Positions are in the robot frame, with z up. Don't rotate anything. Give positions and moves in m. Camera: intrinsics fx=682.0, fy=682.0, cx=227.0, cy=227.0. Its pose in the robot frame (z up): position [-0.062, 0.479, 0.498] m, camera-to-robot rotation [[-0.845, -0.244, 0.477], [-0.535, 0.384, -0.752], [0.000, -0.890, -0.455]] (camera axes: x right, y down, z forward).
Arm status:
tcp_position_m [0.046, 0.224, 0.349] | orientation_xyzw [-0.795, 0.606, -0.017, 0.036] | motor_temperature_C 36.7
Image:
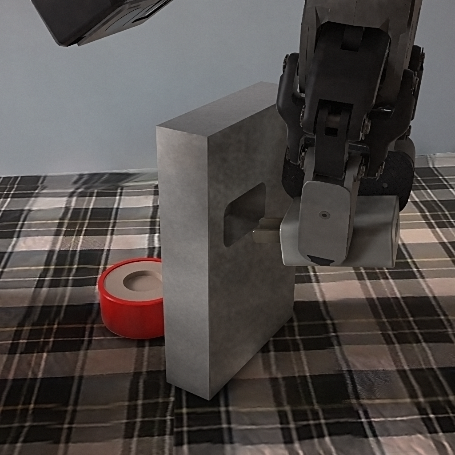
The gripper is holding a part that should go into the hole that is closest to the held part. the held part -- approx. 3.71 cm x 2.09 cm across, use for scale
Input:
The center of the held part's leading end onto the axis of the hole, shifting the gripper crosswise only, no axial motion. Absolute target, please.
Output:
[0.046, 0.219, 0.353]
